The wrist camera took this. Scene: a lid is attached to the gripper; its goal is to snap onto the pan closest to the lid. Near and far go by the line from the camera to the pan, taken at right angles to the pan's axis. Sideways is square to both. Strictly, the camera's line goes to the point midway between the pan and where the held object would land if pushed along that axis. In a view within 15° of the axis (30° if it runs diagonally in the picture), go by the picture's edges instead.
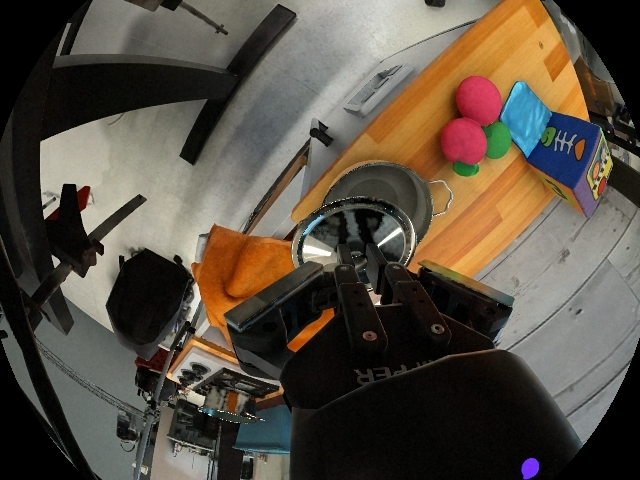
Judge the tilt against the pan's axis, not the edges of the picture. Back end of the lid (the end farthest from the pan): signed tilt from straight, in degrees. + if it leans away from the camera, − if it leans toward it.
3°
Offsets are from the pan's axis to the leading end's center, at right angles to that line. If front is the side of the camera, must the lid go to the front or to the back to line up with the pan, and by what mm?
To the front, 6.9 mm.
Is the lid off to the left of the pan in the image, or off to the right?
It's off to the left.
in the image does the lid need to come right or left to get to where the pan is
right
